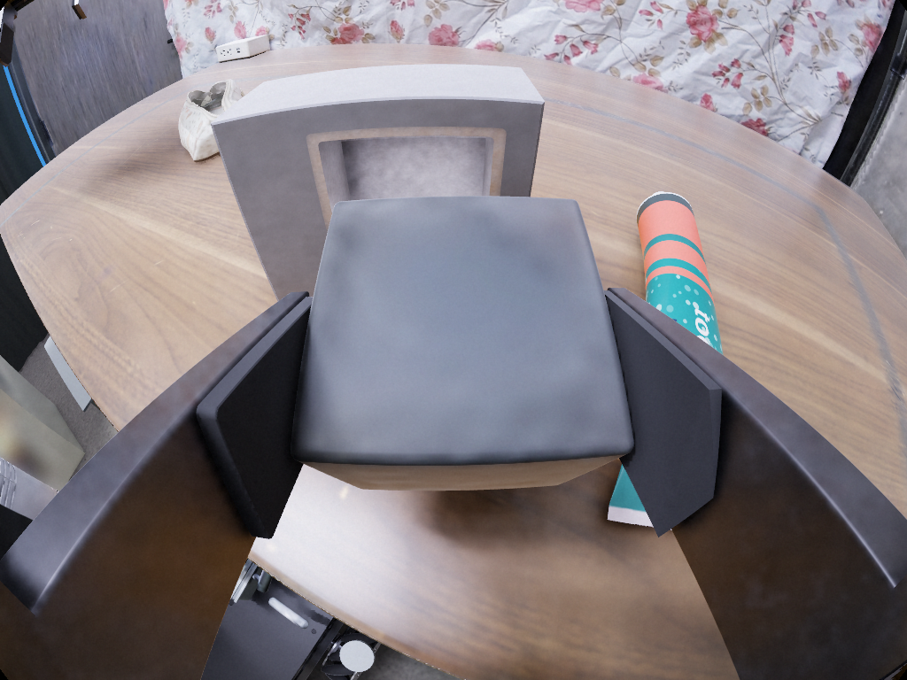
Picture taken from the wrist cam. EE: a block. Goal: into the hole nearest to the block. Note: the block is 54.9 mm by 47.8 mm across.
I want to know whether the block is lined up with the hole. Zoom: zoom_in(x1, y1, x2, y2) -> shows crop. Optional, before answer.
zoom_in(140, 0, 670, 530)
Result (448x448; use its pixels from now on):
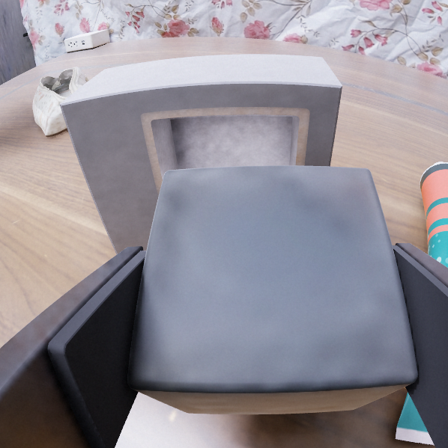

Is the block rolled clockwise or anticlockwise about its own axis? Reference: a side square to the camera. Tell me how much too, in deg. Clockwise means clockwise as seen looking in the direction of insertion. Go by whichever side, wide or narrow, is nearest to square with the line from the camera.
clockwise, 1 degree

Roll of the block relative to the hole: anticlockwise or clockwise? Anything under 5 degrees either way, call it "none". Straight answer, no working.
none

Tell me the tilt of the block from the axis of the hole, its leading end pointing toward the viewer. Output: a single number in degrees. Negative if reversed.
10

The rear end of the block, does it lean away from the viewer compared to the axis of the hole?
yes
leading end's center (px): [267, 220]
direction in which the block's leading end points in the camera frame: [-0.02, -0.89, 0.46]
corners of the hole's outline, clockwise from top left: [150, 119], [299, 115], [290, 215], [170, 215]
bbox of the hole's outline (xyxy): [150, 115, 299, 215]

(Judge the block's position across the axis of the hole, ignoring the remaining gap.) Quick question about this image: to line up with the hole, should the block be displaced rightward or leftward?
It should be displaced leftward.

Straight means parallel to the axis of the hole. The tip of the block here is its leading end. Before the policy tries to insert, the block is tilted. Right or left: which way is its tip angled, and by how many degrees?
Left, 2 degrees

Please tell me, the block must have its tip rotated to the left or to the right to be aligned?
To the right.
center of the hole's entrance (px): [226, 169]

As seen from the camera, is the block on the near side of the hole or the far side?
near
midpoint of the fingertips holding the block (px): [270, 291]
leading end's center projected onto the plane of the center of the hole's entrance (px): [266, 158]
